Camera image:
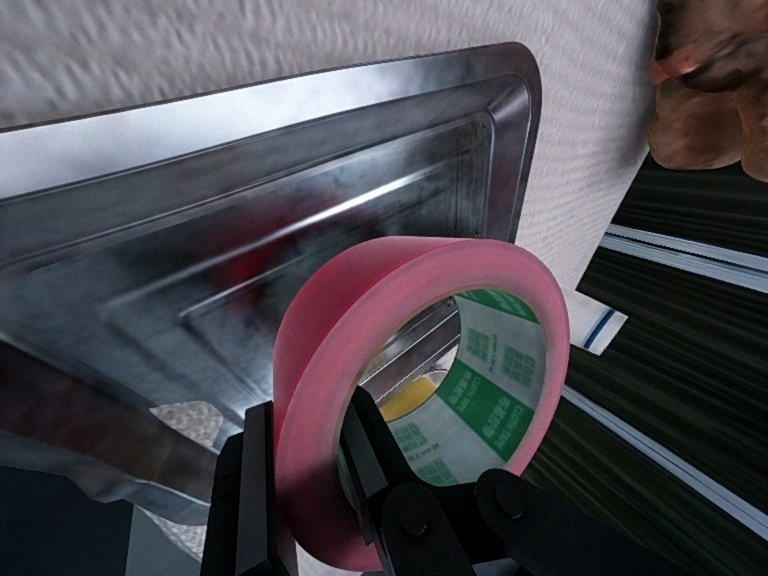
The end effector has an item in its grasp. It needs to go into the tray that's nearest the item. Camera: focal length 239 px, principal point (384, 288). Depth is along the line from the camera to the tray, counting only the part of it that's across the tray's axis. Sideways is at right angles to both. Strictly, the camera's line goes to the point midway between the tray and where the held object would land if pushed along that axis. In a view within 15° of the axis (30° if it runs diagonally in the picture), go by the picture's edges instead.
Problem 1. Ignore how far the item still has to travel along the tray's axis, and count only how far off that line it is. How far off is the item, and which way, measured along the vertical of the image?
11.5 mm toward the bottom
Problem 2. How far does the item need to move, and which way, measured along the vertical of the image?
11.5 mm toward the top
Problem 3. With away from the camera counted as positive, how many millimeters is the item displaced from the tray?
-1.6 mm
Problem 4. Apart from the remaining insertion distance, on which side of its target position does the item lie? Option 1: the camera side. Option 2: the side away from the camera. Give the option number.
1
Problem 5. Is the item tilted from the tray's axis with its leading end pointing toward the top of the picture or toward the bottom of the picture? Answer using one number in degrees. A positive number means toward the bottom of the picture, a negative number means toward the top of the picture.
2
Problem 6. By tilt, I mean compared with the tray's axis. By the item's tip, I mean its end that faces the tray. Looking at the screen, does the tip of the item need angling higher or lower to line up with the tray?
Higher
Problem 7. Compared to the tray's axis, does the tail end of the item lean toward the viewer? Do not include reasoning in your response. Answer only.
yes
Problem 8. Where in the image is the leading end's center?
(395, 349)
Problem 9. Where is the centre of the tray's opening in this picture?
(381, 304)
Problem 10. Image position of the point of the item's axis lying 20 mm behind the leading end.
(419, 372)
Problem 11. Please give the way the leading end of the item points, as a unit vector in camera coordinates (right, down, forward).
[-0.42, -0.21, 0.88]
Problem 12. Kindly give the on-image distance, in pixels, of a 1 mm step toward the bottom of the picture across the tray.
1.9
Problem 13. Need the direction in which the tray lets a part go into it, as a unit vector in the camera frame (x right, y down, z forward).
[-0.58, -0.44, 0.68]
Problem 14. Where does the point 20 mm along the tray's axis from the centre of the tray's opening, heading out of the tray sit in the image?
(405, 325)
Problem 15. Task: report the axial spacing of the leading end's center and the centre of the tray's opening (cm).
2.56
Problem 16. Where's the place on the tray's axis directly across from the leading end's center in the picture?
(413, 331)
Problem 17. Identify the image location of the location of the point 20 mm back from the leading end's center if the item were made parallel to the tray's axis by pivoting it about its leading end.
(426, 380)
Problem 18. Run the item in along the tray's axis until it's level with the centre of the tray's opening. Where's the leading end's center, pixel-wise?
(365, 319)
